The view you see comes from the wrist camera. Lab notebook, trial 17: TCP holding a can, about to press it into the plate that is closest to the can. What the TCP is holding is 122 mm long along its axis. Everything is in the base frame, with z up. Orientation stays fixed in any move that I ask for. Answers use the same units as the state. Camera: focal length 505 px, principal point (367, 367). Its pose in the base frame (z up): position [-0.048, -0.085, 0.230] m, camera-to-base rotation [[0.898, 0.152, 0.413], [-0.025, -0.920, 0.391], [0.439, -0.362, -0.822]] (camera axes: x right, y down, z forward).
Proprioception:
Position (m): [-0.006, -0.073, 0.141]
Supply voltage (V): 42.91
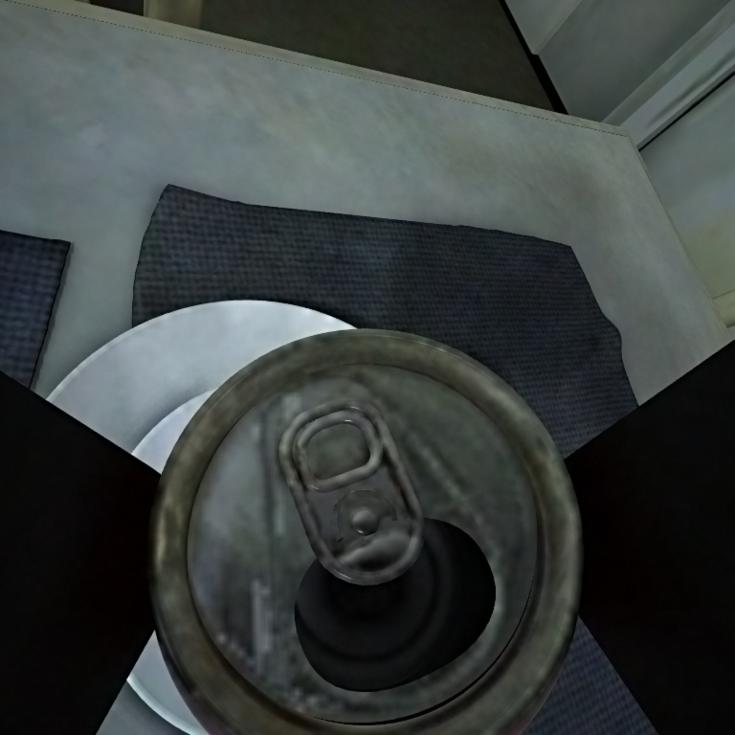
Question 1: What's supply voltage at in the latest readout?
42.91 V
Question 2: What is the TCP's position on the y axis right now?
-0.073 m
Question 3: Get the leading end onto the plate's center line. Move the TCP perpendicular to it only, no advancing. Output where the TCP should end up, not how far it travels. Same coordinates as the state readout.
[-0.025, -0.051, 0.141]
